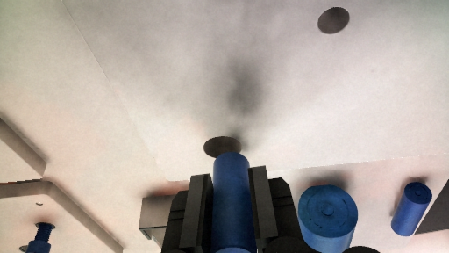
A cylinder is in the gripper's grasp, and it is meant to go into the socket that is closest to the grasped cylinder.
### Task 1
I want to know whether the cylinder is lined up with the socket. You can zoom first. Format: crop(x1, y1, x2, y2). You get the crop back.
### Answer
crop(170, 73, 350, 253)
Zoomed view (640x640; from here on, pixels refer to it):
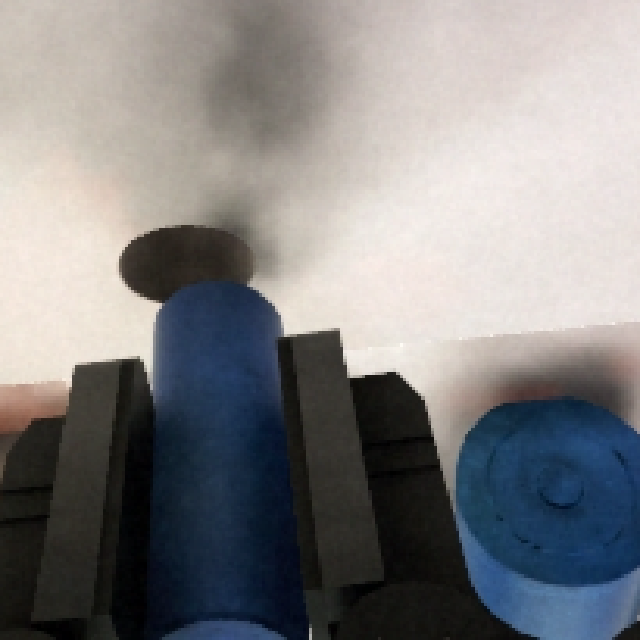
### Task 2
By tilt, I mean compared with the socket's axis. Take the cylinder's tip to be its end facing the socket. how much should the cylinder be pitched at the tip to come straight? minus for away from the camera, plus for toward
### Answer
+18.9°
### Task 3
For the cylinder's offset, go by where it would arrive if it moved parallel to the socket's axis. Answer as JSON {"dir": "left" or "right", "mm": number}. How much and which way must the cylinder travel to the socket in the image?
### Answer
{"dir": "left", "mm": 4}
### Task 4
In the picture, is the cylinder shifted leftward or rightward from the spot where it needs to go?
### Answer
It's shifted rightward.
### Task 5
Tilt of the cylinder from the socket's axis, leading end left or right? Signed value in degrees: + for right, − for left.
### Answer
+1.0
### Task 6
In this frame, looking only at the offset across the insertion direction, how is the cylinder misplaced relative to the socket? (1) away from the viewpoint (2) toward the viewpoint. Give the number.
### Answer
1
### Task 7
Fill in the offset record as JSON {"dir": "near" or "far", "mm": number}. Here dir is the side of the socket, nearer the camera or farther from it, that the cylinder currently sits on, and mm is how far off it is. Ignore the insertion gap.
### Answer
{"dir": "far", "mm": 5}
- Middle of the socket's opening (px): (186, 267)
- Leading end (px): (218, 329)
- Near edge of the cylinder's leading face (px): (218, 277)
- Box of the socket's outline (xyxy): [118, 226, 255, 304]
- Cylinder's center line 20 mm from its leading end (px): (220, 445)
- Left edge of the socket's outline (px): (117, 269)
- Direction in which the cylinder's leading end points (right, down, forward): [0.01, -0.54, 0.84]
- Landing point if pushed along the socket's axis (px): (217, 289)
